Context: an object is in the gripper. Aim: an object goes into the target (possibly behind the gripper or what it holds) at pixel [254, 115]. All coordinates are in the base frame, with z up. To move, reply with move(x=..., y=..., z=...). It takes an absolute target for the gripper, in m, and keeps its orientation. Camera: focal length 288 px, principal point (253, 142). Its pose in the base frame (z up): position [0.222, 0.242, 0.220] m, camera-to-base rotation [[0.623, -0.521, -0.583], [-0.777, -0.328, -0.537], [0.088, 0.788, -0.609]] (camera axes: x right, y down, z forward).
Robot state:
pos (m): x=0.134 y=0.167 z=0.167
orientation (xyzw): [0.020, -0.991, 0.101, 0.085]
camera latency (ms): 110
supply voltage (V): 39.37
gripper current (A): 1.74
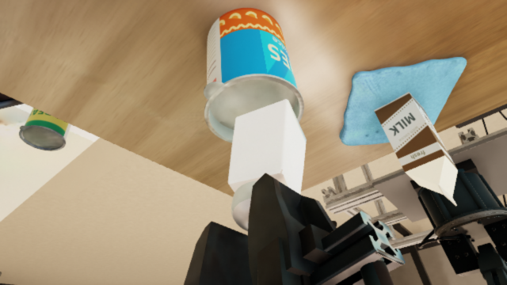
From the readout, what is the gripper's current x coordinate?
0.134

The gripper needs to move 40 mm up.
move(x=0.134, y=0.167, z=0.207)

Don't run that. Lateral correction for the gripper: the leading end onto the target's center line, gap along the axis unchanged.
move(x=0.126, y=0.172, z=0.167)
